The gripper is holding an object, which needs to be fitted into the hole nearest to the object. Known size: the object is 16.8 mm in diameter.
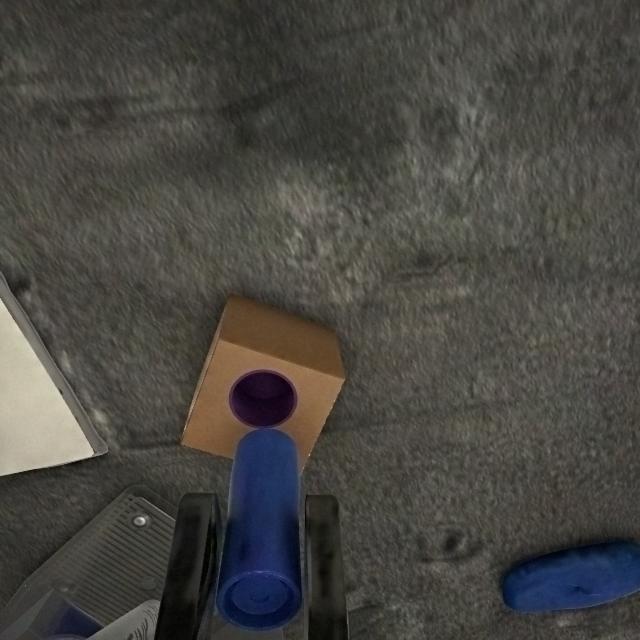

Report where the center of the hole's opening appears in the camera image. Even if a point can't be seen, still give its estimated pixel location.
[263, 399]

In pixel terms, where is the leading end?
[266, 454]

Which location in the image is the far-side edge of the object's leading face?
[265, 480]

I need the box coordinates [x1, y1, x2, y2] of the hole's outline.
[231, 372, 294, 426]

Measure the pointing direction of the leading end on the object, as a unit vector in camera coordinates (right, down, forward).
[-0.06, -0.39, 0.92]

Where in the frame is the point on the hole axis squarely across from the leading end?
[259, 456]

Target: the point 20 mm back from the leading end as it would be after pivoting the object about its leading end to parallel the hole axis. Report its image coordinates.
[264, 509]

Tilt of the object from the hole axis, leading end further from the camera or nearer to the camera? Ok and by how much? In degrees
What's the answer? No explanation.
0°

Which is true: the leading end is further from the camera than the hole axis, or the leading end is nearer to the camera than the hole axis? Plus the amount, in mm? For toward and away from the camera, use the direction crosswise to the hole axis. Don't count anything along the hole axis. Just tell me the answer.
nearer, 1 mm
